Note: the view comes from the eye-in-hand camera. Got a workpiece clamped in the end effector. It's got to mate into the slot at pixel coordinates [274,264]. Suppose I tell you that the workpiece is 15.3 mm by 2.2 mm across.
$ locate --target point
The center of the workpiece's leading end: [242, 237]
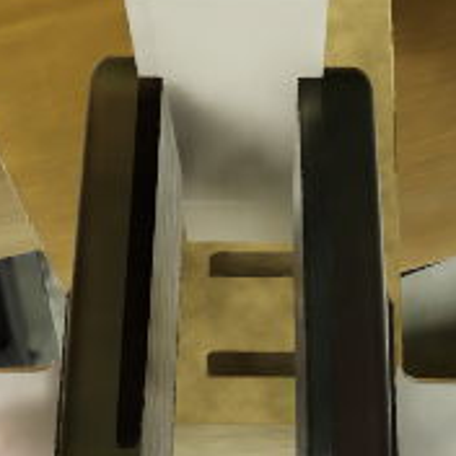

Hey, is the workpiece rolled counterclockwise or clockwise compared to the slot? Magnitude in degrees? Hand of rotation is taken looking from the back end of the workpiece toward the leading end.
0°
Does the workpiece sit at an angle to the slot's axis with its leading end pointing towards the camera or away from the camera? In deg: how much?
3° towards
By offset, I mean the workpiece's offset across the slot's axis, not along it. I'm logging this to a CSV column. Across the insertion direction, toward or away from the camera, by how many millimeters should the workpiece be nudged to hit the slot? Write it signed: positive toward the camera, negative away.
-2.9
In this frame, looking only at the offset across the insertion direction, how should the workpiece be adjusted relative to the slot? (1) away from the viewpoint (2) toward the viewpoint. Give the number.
1
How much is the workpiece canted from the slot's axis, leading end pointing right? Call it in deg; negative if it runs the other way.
0
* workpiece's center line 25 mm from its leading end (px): [237, 146]
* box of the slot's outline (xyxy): [208, 251, 340, 277]
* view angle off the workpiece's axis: 20°
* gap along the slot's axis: 0.0217 m
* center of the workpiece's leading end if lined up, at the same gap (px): [276, 211]
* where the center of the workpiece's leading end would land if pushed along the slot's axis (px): [244, 287]
